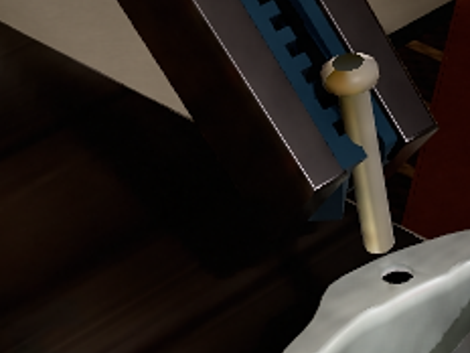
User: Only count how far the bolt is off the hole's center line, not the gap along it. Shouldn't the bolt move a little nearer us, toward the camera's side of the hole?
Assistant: Yes
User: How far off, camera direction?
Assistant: 2.6 mm too far from the camera.
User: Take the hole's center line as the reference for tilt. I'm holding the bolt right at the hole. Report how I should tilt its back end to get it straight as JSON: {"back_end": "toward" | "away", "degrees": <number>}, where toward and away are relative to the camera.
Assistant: {"back_end": "away", "degrees": 3}
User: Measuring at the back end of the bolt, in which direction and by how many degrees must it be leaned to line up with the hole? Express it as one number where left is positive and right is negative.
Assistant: -4°
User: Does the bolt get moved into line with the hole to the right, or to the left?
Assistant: right
